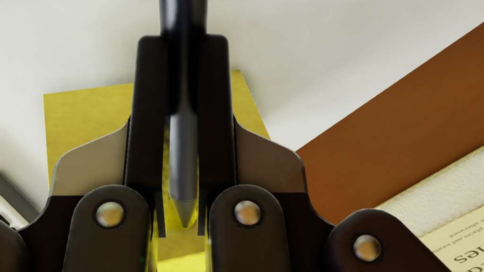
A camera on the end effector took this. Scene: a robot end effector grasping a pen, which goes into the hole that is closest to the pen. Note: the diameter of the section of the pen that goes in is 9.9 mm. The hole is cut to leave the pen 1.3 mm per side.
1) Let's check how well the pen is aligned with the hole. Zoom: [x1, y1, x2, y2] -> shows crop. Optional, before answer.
[110, 112, 270, 272]
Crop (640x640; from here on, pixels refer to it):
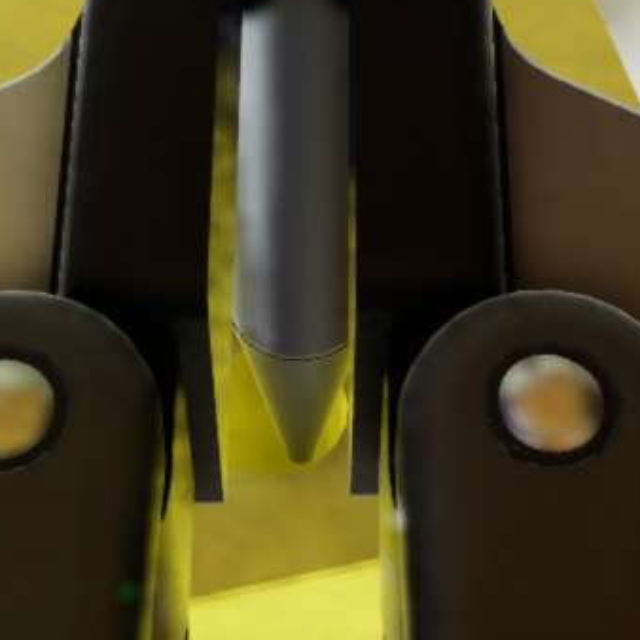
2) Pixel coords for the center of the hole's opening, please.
[269, 409]
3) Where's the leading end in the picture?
[301, 450]
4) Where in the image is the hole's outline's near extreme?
[268, 476]
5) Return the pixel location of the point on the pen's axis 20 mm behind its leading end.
[299, 295]
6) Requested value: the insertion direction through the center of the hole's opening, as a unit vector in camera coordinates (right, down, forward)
[-0.08, 0.68, 0.73]
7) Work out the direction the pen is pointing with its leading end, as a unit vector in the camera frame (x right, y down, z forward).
[-0.07, 0.68, 0.73]
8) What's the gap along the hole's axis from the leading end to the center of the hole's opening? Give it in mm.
3.3 mm
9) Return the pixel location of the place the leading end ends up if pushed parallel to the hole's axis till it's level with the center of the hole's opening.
[300, 473]
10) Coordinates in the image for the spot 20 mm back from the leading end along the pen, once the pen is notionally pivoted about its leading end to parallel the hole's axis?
[302, 293]
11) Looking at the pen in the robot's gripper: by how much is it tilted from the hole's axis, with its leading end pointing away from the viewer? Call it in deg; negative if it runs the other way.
1
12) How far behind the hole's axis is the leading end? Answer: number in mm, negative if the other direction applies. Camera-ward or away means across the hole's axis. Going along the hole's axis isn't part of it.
-6.1
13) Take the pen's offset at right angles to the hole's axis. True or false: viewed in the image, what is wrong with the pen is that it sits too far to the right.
True
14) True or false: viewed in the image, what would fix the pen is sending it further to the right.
False
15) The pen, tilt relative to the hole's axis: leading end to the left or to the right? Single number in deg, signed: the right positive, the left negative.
1
